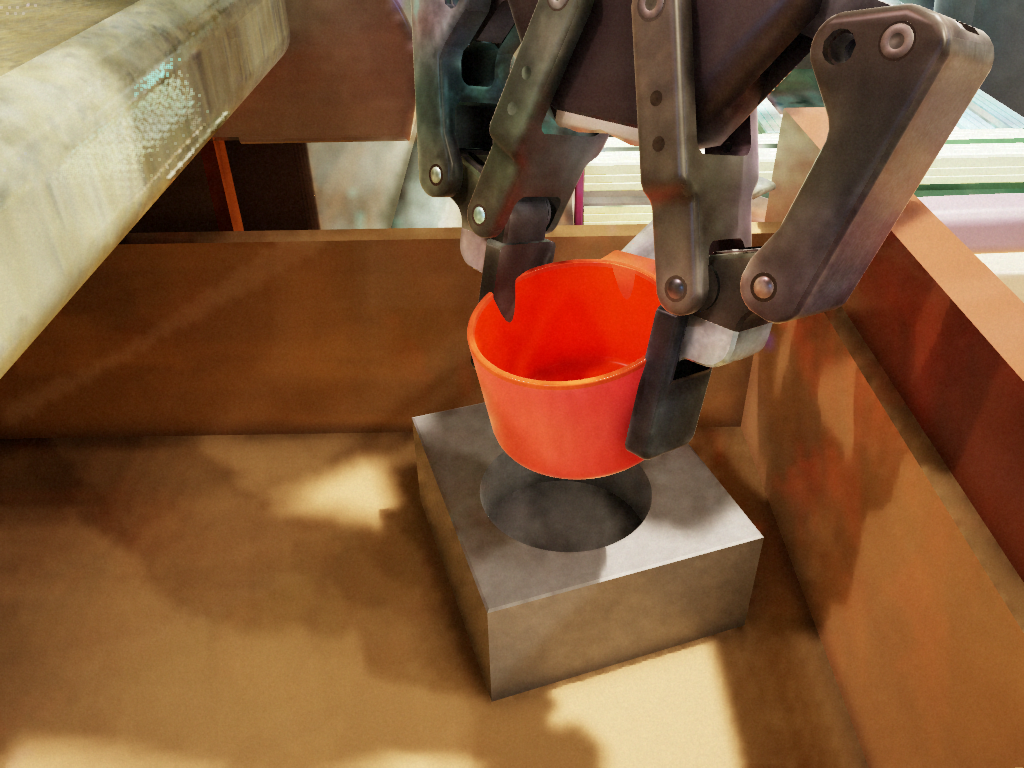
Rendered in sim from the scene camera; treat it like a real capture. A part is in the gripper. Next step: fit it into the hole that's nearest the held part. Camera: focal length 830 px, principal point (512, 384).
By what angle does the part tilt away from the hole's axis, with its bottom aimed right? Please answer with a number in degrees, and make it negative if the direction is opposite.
8
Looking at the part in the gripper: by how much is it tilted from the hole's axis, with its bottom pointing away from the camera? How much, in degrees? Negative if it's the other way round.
6
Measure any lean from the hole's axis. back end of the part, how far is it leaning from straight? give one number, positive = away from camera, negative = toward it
-6°
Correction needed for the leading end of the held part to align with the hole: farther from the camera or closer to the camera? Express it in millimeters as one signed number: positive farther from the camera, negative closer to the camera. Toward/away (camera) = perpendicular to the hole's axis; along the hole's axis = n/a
16.2
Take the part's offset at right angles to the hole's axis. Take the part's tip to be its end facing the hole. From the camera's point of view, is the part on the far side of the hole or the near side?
The near side
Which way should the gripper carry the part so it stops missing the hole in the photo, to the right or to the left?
It should carry it to the left.
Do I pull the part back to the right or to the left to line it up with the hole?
left
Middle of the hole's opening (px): (565, 488)
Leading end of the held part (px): (585, 418)
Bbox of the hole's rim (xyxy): [479, 435, 651, 552]
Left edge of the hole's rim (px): (480, 484)
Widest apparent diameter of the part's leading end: 176 px
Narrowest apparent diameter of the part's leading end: 119 px
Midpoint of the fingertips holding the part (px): (572, 413)
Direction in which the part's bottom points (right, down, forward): [0.16, 0.75, 0.64]
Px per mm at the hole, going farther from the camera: 2.1
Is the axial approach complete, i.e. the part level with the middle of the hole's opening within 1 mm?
No
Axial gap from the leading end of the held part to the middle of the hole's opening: 41.3 mm
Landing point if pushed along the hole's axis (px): (580, 525)
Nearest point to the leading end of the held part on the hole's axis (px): (568, 384)
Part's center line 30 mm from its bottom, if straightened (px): (589, 325)
